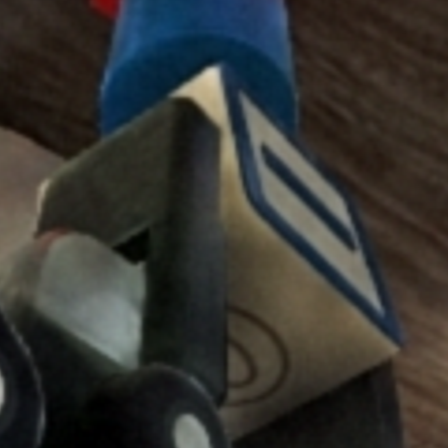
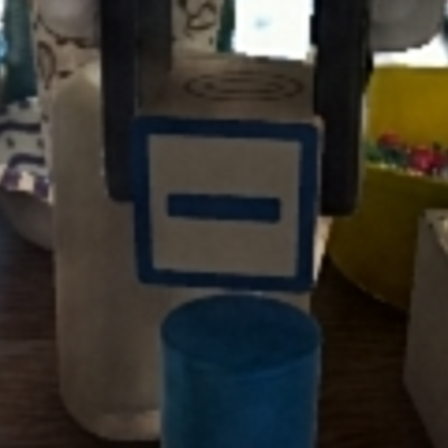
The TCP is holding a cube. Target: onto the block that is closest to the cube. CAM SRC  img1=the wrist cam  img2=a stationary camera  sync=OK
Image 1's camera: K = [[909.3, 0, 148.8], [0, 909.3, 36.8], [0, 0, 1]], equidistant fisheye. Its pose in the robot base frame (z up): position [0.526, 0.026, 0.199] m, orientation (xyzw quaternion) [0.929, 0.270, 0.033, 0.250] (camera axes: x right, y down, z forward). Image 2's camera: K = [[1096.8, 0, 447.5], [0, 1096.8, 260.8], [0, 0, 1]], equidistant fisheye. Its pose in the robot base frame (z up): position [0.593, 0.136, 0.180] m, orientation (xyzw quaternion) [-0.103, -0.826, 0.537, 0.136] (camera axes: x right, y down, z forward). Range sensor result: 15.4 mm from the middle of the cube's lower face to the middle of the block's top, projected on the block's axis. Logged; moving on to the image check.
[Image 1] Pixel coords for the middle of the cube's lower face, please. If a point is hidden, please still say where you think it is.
(196, 193)

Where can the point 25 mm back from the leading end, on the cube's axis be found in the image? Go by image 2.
(238, 112)

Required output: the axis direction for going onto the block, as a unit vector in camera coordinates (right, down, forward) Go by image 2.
[-0.11, 0.92, 0.39]

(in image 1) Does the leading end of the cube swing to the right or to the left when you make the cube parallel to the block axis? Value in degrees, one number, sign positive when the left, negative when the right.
-5.6

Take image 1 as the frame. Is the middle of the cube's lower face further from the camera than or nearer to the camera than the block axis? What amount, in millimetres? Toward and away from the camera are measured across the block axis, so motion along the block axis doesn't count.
Further, 0.5 mm

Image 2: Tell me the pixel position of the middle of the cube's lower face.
(241, 247)

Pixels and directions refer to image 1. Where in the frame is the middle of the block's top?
(197, 124)

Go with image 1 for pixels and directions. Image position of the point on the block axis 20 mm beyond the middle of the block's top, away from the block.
(193, 212)

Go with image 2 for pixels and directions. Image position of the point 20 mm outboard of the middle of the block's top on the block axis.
(245, 223)

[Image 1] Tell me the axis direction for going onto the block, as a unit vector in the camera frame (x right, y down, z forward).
[0.07, -0.48, 0.87]

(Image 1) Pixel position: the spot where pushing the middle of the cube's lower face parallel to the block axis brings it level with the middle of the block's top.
(199, 127)

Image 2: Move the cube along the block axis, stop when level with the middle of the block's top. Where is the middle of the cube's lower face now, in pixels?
(238, 326)

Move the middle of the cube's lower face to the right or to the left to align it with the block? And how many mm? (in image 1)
Left, 0.3 mm

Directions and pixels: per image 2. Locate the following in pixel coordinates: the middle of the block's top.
(241, 326)

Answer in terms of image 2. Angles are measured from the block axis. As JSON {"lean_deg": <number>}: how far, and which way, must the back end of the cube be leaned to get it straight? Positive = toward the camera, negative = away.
{"lean_deg": -4.3}

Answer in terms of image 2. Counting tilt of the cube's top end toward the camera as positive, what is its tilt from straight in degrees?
4.3°
